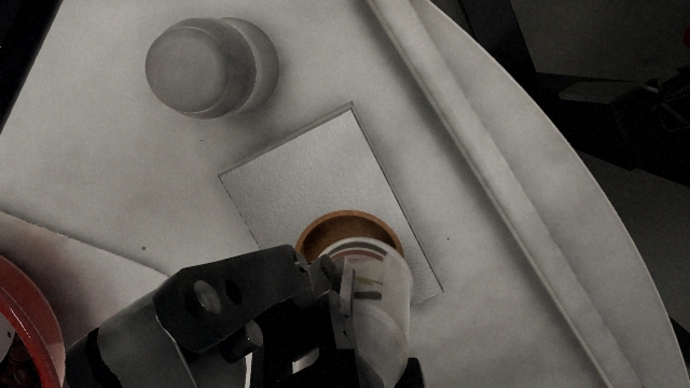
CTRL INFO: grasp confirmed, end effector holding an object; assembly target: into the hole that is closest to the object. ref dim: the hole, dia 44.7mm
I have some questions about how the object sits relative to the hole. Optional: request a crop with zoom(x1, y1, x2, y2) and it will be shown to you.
zoom(280, 158, 510, 388)
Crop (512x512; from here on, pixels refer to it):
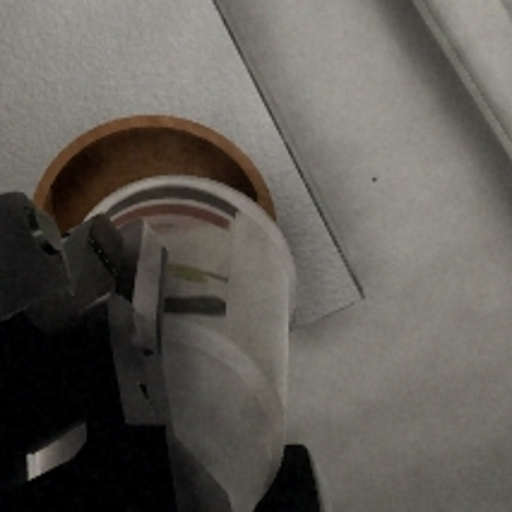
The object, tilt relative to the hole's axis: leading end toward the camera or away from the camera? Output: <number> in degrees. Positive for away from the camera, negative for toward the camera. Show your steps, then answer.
Leading end at (180, 279)
30 mm back along its center line: (166, 361)
If it were straight, that would be at (181, 354)
The difference has a component of 7.7 px away from the camera
At about 5.43 px/mm, that's 7.7 / 5.43 = 1.4 mm
Its tail end leans asin(1.4 / 30) = 3° that way, so its leading end points toward the camera
=> -3
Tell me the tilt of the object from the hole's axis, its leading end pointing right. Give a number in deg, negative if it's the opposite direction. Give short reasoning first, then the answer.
Leading end at (180, 279)
30 mm back along its center line: (166, 361)
If it were straight, that would be at (181, 354)
The difference has a component of 14.1 px left
At about 5.98 px/mm, that's 14.1 / 5.98 = 2.4 mm
Its tail end leans asin(2.4 / 30) = 5° that way, so its leading end points right
=> 5
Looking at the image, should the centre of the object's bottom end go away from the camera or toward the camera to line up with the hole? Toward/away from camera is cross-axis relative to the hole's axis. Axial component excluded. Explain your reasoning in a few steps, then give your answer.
Leading end at (180, 279), hole at (152, 234)
Gap along the axis ≈ 9.2 mm
Pushed straight in, it lands at (180, 260)
Its miss has a component of 24.8 px away from the camera
Scale that way ≈ 4.68 px/mm
Offset = 24.8 / 4.68 = 5.3 mm
=> Toward
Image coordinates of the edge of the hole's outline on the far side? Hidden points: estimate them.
(149, 337)
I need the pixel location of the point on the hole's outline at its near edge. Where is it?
(154, 126)
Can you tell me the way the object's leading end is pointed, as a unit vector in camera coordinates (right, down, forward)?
[0.11, -0.29, 0.95]
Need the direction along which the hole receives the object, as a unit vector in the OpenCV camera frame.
[0.03, -0.25, 0.97]
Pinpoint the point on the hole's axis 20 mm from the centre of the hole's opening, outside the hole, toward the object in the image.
(149, 276)
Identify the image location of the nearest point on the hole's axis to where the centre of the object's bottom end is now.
(151, 252)
